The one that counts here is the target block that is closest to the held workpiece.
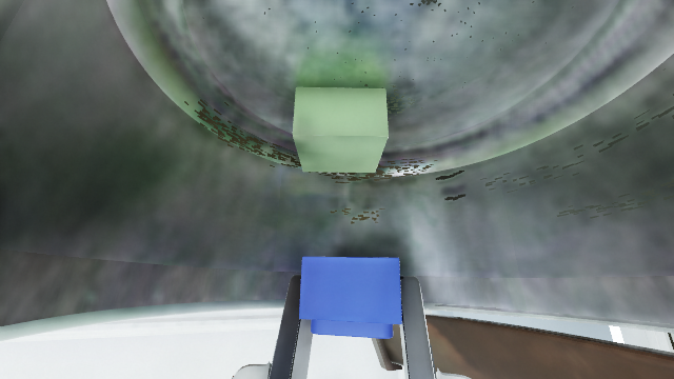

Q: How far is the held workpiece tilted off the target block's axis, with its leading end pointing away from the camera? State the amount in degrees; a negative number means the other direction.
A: -3

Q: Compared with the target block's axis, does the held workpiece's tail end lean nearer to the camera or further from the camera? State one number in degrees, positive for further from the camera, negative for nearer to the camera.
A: 3

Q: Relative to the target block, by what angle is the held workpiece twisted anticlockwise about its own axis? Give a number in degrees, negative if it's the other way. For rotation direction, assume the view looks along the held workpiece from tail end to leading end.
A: 11

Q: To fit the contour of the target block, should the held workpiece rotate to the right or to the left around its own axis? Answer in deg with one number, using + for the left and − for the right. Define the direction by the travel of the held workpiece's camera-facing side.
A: -11

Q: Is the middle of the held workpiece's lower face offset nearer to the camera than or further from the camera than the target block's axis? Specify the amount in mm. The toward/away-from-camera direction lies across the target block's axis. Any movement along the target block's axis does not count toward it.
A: 11.8 mm further

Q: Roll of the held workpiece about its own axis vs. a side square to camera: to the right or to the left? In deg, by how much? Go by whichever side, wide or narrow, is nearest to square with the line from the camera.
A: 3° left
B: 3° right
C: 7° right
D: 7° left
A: D

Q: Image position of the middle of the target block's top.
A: (339, 157)

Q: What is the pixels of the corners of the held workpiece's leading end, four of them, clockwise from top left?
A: (301, 256), (399, 257), (396, 260), (323, 259)

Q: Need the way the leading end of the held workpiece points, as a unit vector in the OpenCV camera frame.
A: [0.02, -0.96, 0.28]

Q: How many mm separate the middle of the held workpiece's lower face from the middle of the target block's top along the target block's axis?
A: 36.6 mm

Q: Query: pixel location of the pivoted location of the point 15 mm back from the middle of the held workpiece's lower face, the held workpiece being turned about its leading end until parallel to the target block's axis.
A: (355, 301)

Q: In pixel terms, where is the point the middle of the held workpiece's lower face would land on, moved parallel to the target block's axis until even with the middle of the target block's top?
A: (353, 169)
